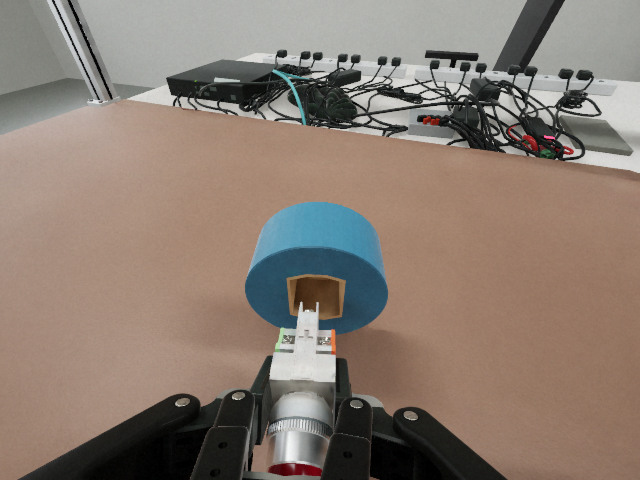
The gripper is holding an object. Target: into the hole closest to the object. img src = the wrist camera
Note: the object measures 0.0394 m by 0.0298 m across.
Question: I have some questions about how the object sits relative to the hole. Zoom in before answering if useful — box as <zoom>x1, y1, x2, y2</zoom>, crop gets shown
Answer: <zoom>130, 190, 420, 480</zoom>
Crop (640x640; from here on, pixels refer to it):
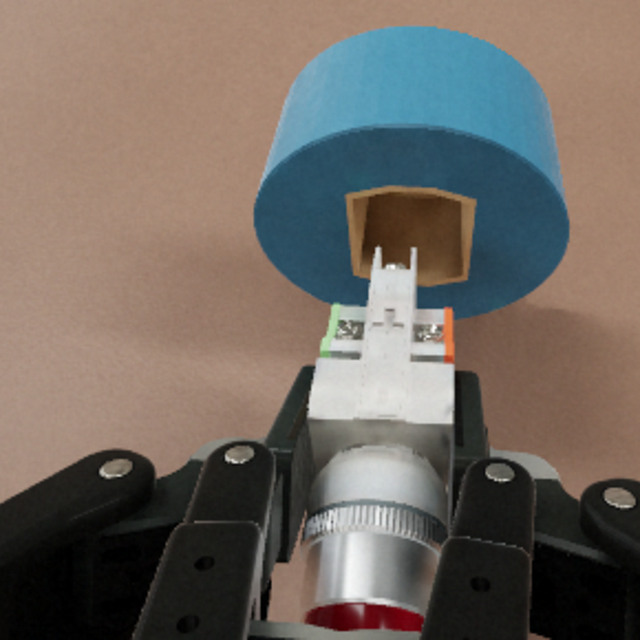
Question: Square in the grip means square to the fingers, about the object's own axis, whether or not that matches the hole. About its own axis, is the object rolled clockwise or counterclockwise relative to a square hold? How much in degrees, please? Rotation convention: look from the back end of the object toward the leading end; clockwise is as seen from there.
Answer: counterclockwise, 0.3°
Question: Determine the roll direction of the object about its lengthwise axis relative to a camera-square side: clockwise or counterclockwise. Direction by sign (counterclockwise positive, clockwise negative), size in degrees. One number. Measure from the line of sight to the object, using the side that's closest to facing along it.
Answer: 3.8
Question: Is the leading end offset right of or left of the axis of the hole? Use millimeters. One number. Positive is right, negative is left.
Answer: -3
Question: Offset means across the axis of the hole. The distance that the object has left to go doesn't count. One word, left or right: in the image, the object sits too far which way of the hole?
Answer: left
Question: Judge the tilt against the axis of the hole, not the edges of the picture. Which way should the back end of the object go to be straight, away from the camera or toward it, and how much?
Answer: Away from the camera, 5.8 degrees.
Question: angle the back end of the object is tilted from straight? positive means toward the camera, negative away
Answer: +5.8°
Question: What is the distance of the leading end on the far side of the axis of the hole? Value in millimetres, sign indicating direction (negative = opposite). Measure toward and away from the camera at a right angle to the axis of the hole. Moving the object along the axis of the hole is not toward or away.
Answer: 0
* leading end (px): x=397, y=286
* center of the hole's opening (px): x=410, y=240
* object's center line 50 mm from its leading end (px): x=381, y=474
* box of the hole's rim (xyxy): [352, 192, 468, 281]
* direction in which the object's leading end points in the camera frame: [0.04, -0.58, 0.81]
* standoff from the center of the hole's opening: 17 mm
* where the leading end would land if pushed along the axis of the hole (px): x=401, y=238
